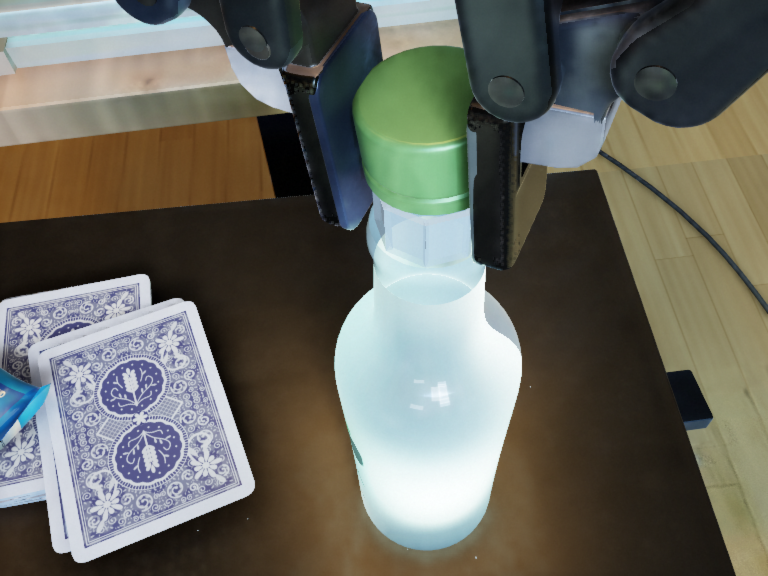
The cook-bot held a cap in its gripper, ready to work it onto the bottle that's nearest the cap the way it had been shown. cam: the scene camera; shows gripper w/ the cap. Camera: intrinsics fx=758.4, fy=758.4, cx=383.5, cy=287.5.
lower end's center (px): (436, 160)

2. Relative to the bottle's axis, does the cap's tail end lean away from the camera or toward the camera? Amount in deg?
0 degrees

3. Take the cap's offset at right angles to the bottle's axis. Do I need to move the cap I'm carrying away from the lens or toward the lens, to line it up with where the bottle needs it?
I need to move it toward the lens.

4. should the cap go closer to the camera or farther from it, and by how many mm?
closer to the camera, 3.2 mm
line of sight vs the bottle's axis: 43 degrees
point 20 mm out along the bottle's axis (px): (432, 95)
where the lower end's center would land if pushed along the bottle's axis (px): (436, 167)
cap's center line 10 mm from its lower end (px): (432, 119)
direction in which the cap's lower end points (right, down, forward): [0.12, 0.58, 0.80]

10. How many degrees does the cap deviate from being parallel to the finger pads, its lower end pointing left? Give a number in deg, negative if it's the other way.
0
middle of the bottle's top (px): (431, 179)

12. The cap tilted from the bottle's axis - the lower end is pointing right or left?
right

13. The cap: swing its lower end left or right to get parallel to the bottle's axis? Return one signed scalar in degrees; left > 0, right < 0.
5
